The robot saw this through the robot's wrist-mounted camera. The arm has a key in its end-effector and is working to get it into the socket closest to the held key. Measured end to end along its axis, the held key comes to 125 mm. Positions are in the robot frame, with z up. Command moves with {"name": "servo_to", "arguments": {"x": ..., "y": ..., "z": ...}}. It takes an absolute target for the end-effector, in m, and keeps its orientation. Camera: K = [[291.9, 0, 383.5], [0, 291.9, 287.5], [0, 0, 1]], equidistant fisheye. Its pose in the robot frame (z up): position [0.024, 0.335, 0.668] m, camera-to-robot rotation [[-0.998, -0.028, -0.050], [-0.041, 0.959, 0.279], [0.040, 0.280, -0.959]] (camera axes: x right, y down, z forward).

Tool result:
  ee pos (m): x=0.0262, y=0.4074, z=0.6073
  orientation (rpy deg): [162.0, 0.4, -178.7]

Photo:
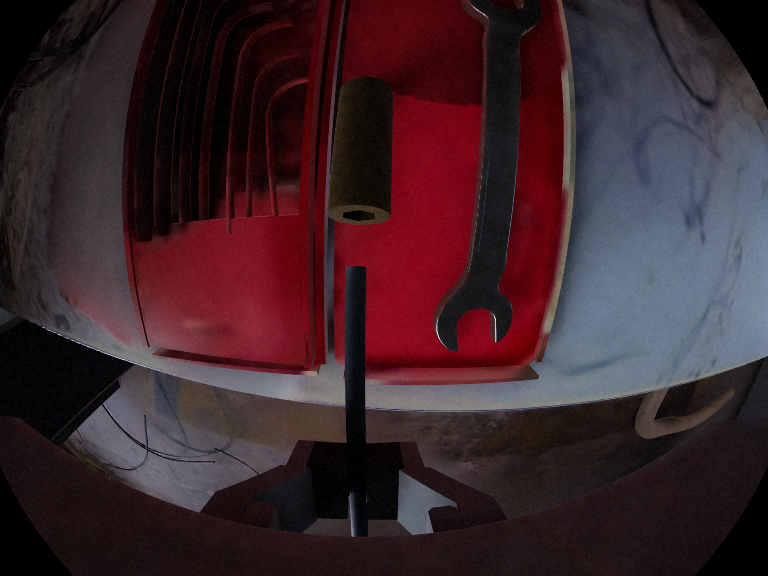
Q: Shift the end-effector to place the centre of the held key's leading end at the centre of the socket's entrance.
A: {"name": "servo_to", "arguments": {"x": 0.0259, "y": 0.3938, "z": 0.6041}}
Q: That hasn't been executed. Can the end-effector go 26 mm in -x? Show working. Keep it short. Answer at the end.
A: Now at x=0.0262, y=0.4074, z=0.6073
Move by x=-0.0260, y=0.0000, z=0.0000
x: 0.0262 - 0.0260 = 0.0002
y: 0.4074 + 0.0000 = 0.4074
z: 0.6073 + 0.0000 = 0.6073
Answer: {"name": "servo_to", "arguments": {"x": 0.0002, "y": 0.4074, "z": 0.6073}}
